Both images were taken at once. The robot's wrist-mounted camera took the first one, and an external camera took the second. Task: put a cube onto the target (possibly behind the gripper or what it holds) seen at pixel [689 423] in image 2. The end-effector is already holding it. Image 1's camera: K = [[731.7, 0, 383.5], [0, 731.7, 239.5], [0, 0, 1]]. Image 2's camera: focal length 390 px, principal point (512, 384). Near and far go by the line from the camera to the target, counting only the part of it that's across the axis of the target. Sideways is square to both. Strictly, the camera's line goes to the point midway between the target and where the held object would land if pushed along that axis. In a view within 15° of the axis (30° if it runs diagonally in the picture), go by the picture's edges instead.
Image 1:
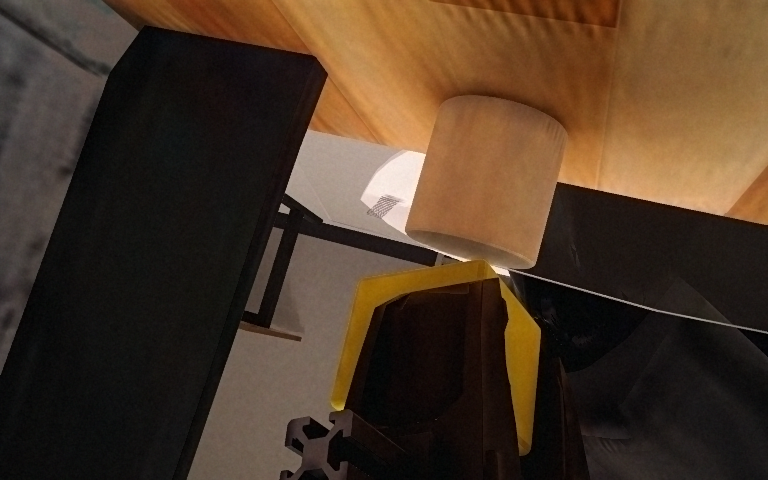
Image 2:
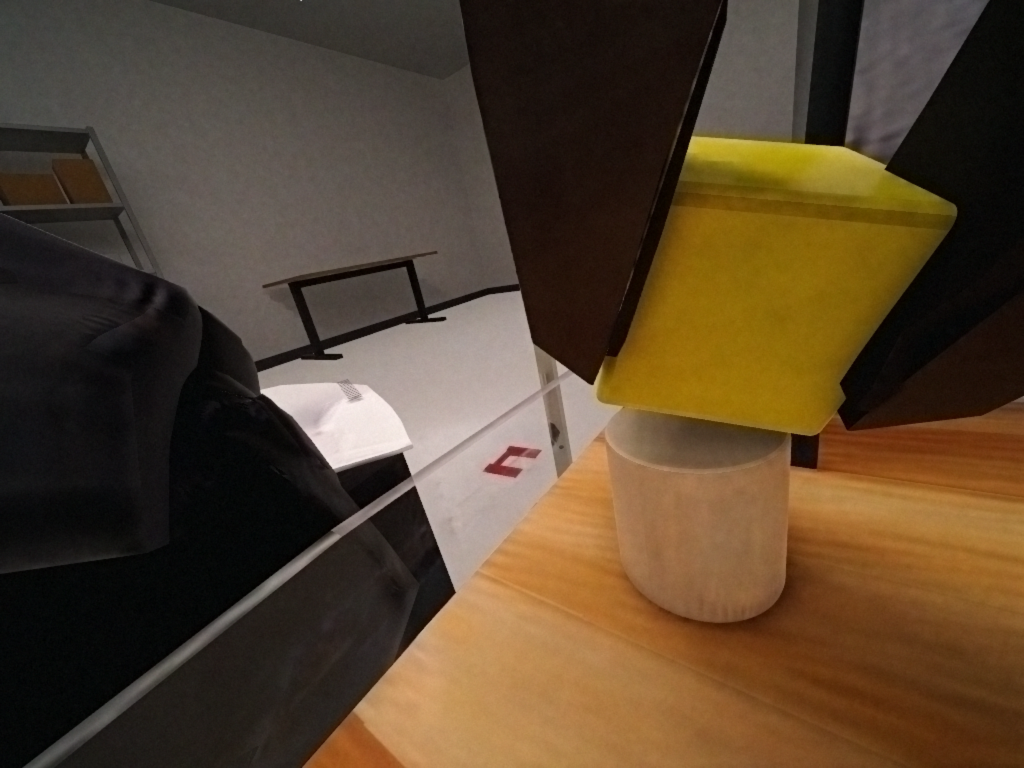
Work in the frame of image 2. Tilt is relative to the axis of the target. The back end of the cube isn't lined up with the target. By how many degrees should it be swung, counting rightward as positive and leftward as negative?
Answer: -20°

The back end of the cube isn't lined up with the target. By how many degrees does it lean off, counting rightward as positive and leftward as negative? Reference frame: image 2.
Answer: +20°

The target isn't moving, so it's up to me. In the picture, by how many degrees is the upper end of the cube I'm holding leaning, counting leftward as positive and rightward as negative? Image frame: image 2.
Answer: -20°

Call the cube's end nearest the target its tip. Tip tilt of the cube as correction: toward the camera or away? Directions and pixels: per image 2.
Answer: As correction, the tip should be tilted 17° toward the camera.

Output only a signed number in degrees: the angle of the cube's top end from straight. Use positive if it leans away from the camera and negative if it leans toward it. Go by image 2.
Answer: -17

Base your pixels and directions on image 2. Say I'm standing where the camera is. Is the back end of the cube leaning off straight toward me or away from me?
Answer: Toward
